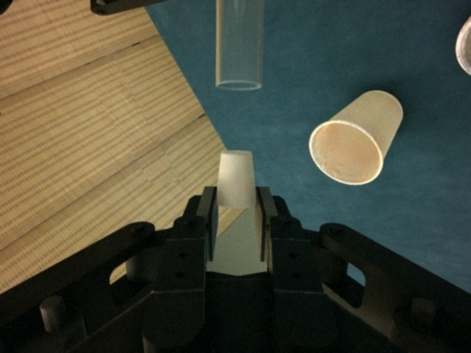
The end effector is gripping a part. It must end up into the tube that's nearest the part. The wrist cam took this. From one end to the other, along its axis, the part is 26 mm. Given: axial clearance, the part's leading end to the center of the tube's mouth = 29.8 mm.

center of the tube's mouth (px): (238, 86)
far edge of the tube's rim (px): (238, 90)
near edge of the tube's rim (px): (238, 82)
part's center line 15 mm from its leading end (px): (236, 181)
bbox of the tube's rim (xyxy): [218, 83, 259, 90]
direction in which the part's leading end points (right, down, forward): [0.01, -0.98, -0.19]
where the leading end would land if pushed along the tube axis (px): (237, 89)
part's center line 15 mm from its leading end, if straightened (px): (236, 181)
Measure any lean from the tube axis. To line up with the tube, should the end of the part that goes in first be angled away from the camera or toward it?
away
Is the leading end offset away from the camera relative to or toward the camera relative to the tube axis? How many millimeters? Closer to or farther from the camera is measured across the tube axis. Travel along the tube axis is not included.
Unclear from this view: somewhere between 6.0 mm away and 18.0 mm away. A closer look or another angle would help.
